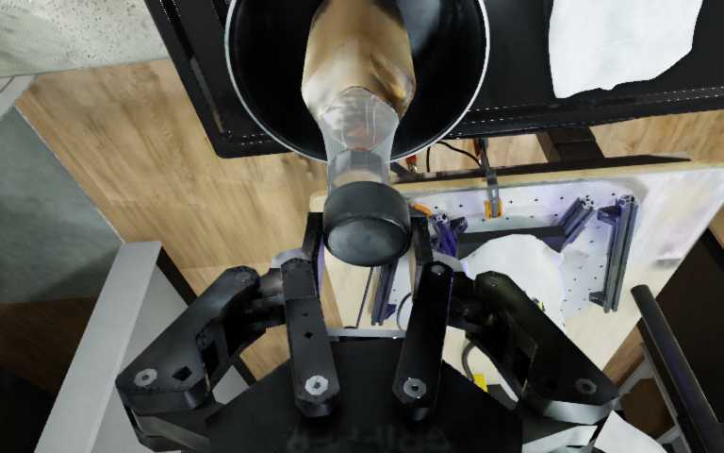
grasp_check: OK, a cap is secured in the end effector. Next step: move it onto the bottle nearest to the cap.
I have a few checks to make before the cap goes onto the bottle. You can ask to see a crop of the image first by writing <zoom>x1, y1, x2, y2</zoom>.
<zoom>250, 40, 500, 290</zoom>
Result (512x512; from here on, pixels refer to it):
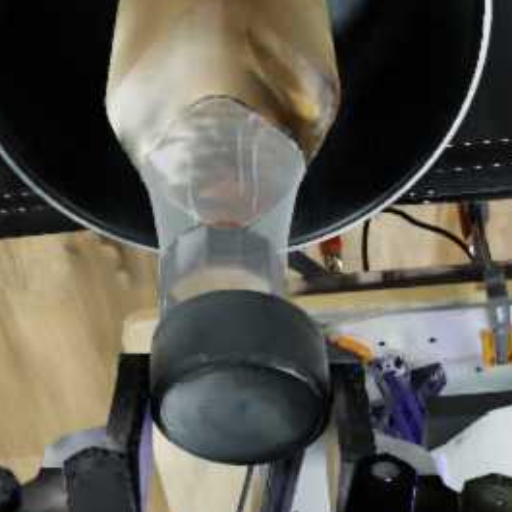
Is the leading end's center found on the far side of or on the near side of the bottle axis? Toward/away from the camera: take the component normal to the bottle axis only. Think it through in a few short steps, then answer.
Leading end at (238, 349), bottle at (222, 312)
Gap along the axis ≈ 32.2 mm
Pushed straight on, it lands at (236, 255)
Its miss has a component of 57.4 px to the near side
Scale that way ≈ 2.85 px/mm
Offset = 57.4 / 2.85 = 20.1 mm
So: near side
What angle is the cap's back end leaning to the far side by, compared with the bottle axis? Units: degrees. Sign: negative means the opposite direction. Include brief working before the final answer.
Leading end at (238, 349)
10 mm back along its center line: (239, 383)
If it were straight, that would be at (239, 382)
The difference has a component of 0.4 px to the far side
At about 2.98 px/mm, that's 0.4 / 2.98 = 0.1 mm
Its back end leans asin(0.1 / 10) = 1° that way, so its leading end points to the near side
So: 1
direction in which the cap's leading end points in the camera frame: [-0.01, -0.76, 0.64]
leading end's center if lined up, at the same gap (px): (223, 406)
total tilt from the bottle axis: 1°
